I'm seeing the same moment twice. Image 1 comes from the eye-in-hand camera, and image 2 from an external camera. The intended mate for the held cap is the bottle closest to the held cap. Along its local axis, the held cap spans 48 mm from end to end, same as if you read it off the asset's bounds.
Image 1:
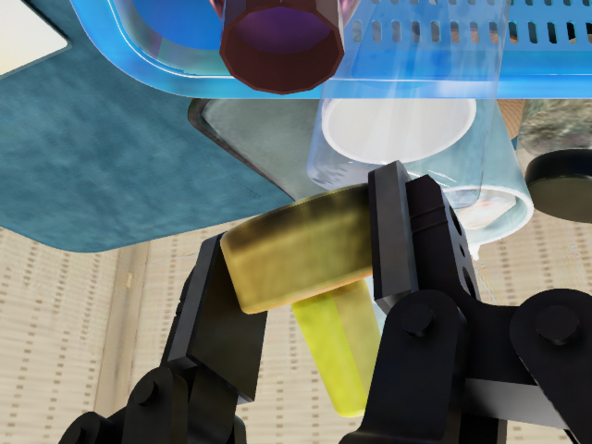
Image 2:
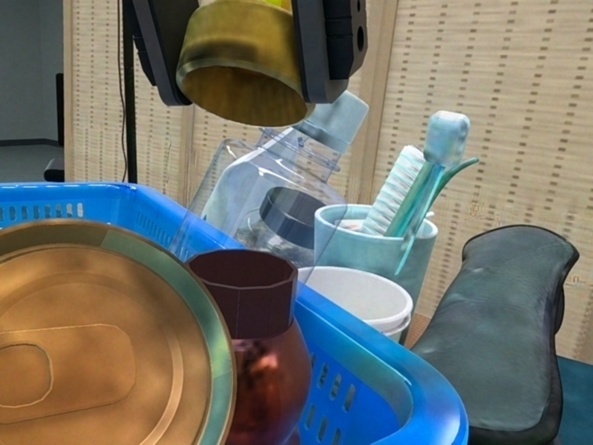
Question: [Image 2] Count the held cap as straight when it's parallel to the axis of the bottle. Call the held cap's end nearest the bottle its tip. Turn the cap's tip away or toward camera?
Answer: away

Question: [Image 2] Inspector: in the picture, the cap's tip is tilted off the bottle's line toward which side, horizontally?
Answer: Left

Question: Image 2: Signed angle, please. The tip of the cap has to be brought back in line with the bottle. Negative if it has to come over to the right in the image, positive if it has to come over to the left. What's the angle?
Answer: -8°

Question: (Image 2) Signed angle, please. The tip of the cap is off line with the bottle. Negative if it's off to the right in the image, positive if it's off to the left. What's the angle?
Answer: 8°

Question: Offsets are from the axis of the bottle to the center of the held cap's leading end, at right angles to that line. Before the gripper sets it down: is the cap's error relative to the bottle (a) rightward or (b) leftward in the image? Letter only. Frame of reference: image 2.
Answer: b

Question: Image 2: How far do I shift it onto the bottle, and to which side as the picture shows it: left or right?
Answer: 2.1 mm to the right

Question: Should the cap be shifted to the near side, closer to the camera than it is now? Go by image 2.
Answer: Yes
